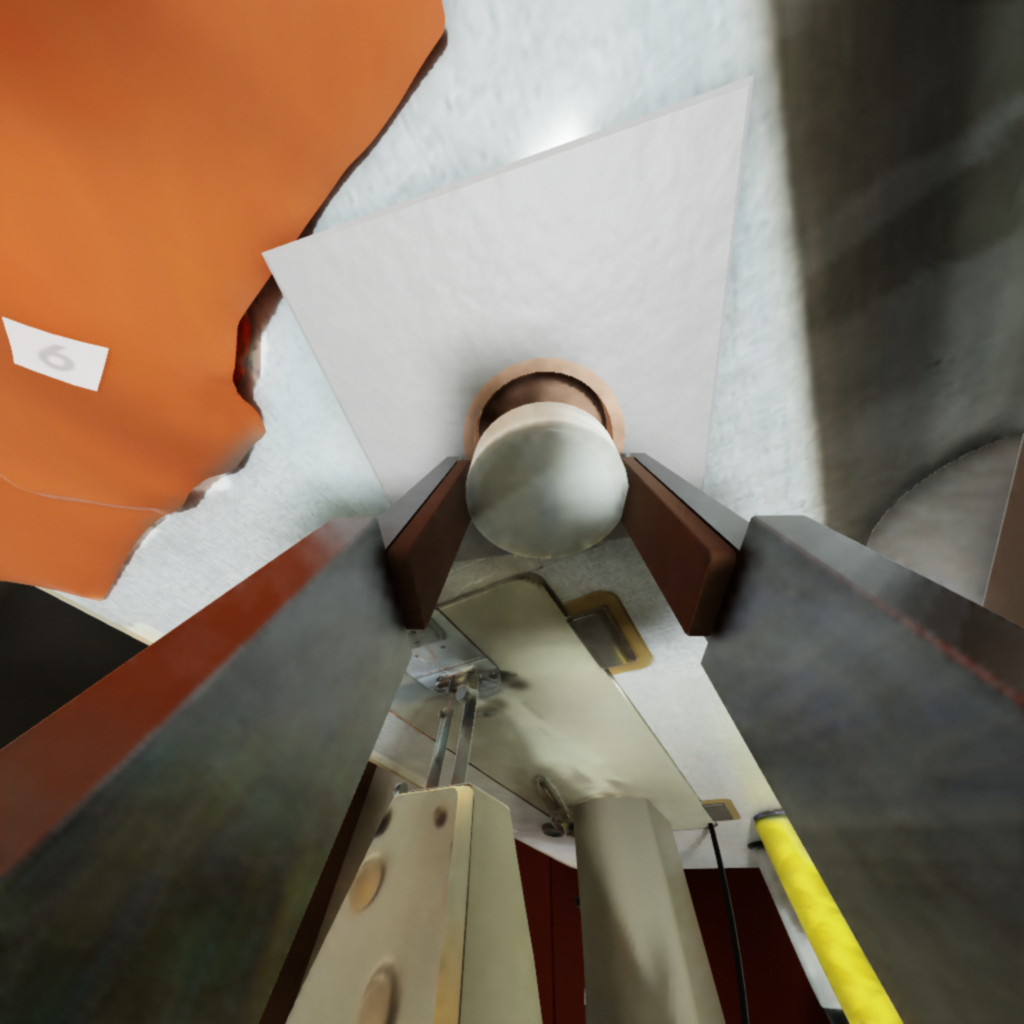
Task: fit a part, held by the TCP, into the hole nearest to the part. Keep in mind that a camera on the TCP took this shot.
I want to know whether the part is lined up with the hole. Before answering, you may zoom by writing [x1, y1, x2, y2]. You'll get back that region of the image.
[340, 290, 660, 610]
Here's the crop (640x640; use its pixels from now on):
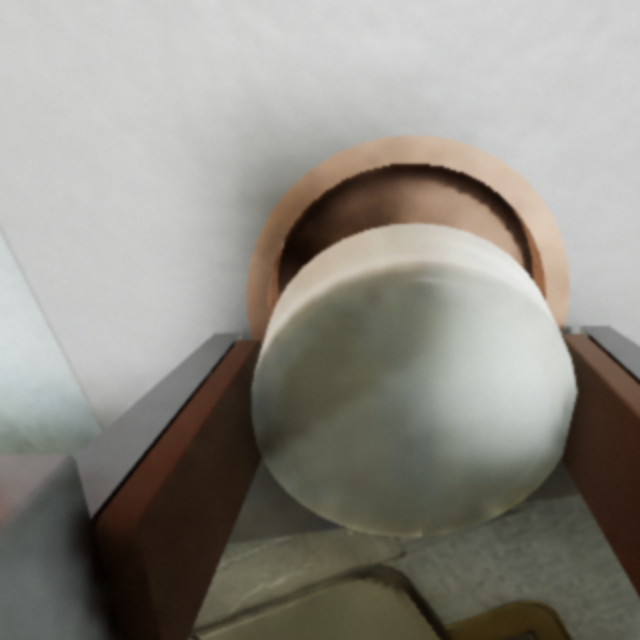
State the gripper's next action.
Tilt the part's rear end 6° toward the camera, pivoting on its leading end. Shift the part 4 mm toward the camera. Then slide it straight in.
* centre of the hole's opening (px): (404, 313)
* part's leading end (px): (406, 363)
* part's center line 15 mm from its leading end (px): (410, 423)
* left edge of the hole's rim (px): (270, 326)
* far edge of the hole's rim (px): (413, 430)
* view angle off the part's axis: 31°
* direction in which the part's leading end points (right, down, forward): [0.04, -0.62, 0.78]
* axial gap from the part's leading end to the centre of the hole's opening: 9 mm
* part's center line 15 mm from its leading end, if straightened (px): (409, 413)
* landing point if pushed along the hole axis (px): (404, 338)
